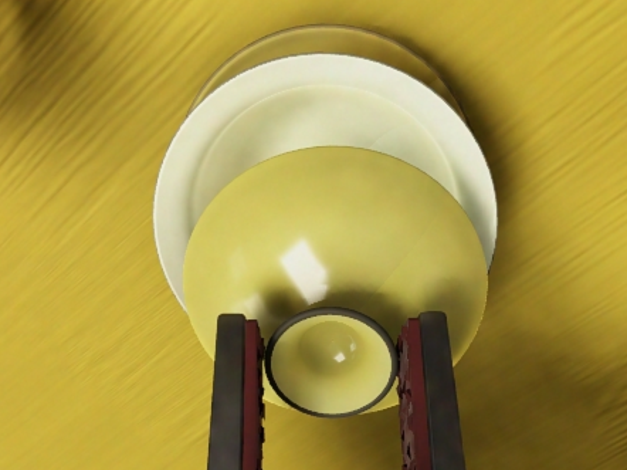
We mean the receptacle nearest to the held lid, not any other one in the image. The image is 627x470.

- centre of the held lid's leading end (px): (334, 294)
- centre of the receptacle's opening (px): (323, 237)
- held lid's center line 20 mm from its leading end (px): (332, 338)
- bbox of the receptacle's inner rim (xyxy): [160, 59, 490, 376]
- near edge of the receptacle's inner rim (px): (339, 60)
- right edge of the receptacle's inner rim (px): (488, 252)
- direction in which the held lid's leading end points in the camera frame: [0.03, -0.51, 0.86]
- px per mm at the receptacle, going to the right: 3.8
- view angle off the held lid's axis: 29°
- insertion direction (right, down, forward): [0.04, -0.46, 0.89]
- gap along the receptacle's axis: 15 mm
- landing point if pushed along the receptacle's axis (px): (335, 271)
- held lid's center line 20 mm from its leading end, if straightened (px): (331, 333)
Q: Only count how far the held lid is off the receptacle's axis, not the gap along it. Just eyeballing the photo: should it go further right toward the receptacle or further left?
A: It should go further left.
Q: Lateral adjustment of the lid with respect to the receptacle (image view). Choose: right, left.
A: Left
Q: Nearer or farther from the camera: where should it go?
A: nearer
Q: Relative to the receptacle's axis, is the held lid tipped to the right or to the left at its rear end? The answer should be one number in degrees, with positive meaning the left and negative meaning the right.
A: -1
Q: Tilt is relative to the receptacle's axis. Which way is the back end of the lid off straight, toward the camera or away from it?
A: Away from the camera, by 3°.
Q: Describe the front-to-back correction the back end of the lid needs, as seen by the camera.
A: Leaning toward the camera
